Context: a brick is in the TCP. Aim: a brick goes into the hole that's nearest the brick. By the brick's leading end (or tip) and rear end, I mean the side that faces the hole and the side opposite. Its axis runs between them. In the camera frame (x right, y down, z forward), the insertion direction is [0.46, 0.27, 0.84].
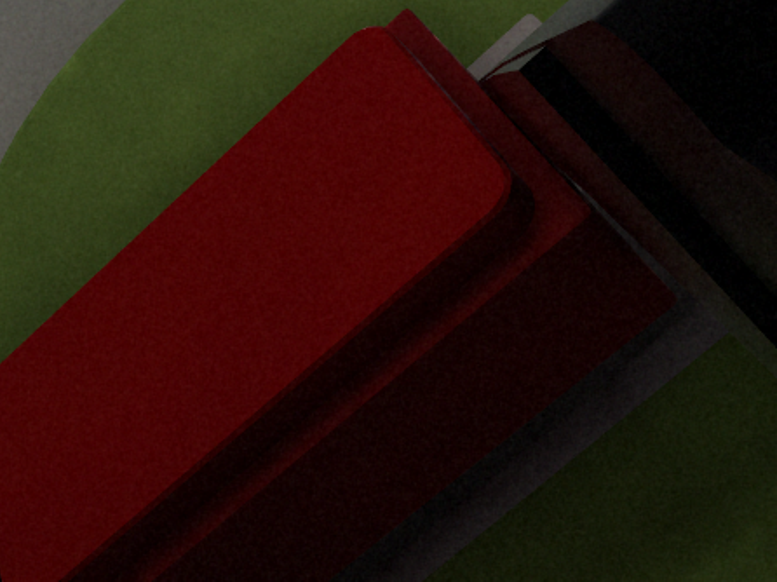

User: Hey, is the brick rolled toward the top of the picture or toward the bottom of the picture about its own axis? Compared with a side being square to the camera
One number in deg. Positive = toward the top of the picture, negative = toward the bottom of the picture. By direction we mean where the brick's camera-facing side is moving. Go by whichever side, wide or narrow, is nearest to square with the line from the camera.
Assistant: -26
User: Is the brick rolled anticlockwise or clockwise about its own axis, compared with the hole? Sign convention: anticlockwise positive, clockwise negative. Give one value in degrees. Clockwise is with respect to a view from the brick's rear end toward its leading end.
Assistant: -2
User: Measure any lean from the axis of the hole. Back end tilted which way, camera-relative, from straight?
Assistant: Away from the camera.
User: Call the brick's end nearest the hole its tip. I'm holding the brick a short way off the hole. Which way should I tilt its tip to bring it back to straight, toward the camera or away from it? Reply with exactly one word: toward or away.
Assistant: away
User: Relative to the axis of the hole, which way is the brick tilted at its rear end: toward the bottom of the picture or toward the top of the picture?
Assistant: Up
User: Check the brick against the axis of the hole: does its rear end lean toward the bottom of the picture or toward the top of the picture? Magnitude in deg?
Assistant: 8° up
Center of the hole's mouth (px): (373, 373)
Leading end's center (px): (340, 391)
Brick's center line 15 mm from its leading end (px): (254, 343)
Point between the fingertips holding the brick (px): (277, 322)
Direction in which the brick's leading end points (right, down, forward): [0.61, 0.44, 0.66]
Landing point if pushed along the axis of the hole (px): (366, 399)
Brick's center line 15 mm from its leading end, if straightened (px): (280, 374)
